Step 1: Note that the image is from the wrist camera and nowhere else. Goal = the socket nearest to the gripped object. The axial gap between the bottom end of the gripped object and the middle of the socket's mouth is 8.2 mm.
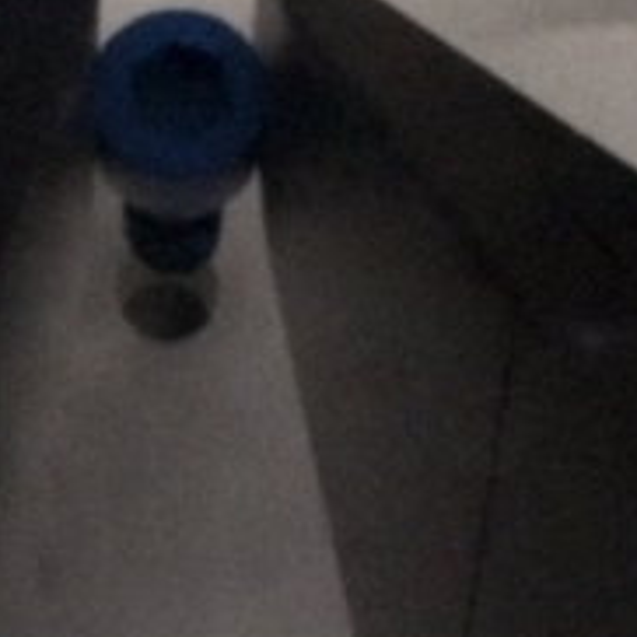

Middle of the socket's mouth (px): (166, 287)
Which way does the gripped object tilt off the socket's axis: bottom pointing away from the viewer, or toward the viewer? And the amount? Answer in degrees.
Toward, 0.9°
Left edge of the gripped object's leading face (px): (124, 223)
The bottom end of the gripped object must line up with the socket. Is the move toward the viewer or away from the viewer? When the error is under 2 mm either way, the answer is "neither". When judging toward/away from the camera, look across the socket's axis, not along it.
Toward
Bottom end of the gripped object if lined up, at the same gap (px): (168, 259)
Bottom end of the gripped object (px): (172, 226)
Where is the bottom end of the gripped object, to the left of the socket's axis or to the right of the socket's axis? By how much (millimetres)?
Right, 0.3 mm
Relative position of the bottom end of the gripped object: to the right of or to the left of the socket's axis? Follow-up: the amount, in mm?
Right, 0.3 mm
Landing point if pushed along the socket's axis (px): (171, 256)
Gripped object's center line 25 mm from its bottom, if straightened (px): (178, 113)
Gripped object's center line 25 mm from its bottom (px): (178, 107)
